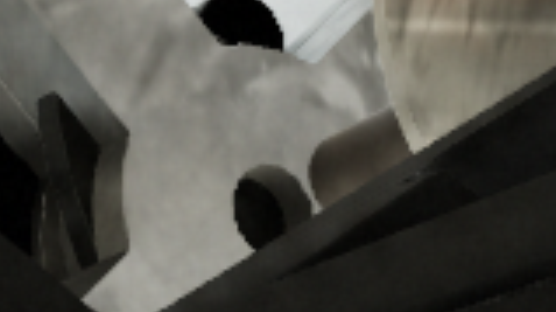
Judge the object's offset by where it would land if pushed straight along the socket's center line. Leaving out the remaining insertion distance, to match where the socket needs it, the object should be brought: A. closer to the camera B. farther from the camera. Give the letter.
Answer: A
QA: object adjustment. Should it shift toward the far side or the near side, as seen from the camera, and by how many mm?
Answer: Near side, 4 mm
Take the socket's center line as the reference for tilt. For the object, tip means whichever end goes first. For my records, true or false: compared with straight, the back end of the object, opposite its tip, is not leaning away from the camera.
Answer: True
